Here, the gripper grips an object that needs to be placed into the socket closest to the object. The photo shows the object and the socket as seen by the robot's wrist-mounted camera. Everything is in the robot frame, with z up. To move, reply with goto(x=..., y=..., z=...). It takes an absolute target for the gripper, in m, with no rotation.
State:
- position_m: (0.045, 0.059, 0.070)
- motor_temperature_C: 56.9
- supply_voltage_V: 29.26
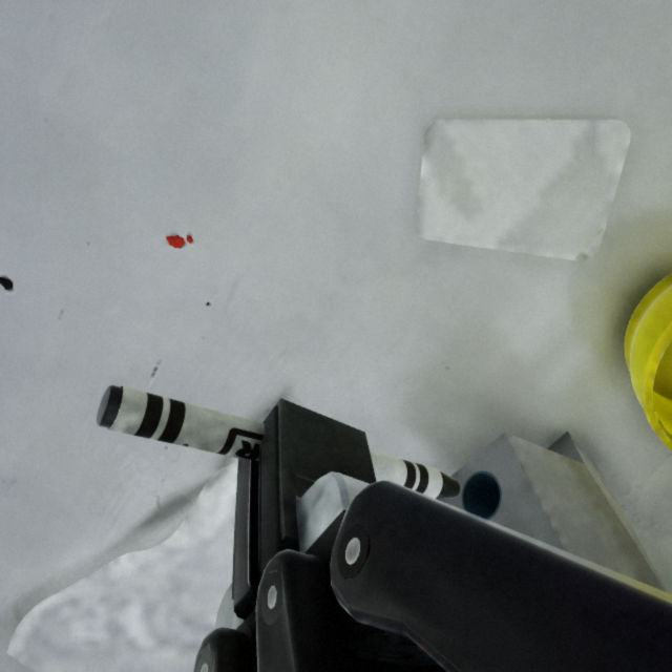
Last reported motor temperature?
56.9 C
